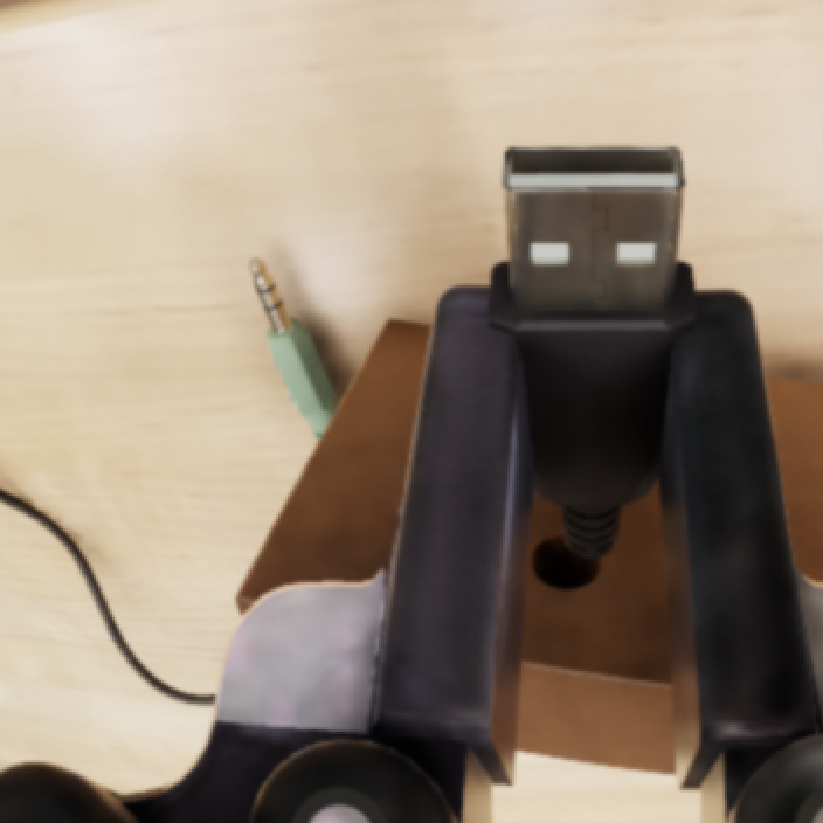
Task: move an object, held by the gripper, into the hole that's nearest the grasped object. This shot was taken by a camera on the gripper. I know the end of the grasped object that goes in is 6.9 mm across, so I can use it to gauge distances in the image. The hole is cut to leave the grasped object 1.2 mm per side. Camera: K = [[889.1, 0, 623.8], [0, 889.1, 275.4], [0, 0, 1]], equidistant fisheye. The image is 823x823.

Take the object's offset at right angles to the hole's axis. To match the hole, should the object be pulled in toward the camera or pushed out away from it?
Pushed out
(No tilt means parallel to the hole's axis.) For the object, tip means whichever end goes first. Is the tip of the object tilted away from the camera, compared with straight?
Yes
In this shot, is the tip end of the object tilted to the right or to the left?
It's tilted to the right.
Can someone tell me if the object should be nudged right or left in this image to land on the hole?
It should be nudged left.
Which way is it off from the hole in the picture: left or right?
Right
